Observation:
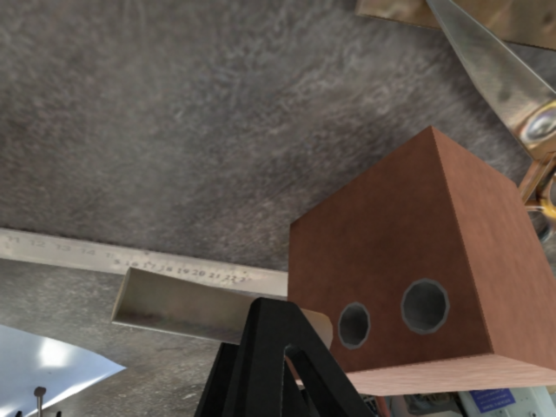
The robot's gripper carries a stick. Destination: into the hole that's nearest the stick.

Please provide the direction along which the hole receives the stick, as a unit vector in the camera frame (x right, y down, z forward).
[0.84, 0.34, 0.43]
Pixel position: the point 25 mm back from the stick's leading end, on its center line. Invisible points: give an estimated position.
[251, 321]
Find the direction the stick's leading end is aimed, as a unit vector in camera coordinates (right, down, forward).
[0.85, 0.32, 0.43]
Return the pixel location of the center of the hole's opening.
[353, 325]
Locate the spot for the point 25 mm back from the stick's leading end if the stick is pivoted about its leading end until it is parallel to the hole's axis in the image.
[252, 320]
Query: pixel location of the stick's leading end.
[319, 335]
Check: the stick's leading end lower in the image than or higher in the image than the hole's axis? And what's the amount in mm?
6 mm lower
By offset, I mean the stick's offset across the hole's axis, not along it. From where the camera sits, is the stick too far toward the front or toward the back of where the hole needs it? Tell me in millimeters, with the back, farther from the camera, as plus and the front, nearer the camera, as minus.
-5 mm
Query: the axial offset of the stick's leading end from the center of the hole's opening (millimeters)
18
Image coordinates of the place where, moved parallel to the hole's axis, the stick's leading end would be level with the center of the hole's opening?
[359, 344]
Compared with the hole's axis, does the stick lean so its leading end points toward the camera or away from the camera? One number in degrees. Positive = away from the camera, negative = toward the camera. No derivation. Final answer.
-1
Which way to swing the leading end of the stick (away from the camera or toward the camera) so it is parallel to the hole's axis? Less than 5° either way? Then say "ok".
ok
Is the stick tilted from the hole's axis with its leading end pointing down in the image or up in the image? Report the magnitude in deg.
1° up
